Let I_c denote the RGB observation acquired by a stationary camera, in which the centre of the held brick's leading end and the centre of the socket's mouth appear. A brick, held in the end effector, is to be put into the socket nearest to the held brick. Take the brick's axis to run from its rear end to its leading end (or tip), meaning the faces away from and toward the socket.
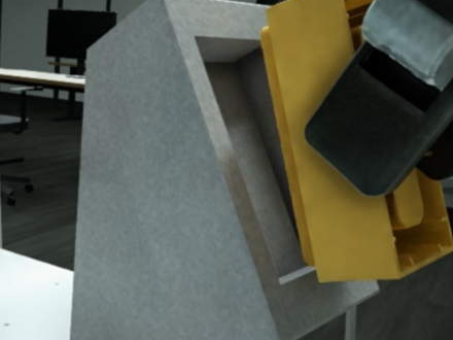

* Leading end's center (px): (310, 142)
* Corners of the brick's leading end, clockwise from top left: (256, 26), (314, 34), (358, 248), (304, 269)
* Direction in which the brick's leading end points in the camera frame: [-0.71, 0.19, 0.68]
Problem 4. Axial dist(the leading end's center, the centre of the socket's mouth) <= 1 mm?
No
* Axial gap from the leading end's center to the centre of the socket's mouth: 10 mm
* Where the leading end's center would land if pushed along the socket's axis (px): (281, 155)
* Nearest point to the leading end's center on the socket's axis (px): (303, 135)
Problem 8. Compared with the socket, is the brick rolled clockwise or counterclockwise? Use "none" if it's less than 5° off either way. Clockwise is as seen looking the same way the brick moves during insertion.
none
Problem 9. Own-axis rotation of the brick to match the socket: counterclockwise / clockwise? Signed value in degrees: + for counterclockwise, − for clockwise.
1
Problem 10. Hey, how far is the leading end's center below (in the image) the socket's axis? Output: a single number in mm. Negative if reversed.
2
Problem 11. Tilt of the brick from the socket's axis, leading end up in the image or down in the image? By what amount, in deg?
10° up
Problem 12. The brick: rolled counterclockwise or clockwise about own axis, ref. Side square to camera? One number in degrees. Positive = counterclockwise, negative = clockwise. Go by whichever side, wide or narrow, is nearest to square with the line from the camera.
-3
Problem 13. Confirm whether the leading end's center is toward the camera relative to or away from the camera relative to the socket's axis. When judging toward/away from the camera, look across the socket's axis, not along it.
Away
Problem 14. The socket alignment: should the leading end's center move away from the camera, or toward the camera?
Toward
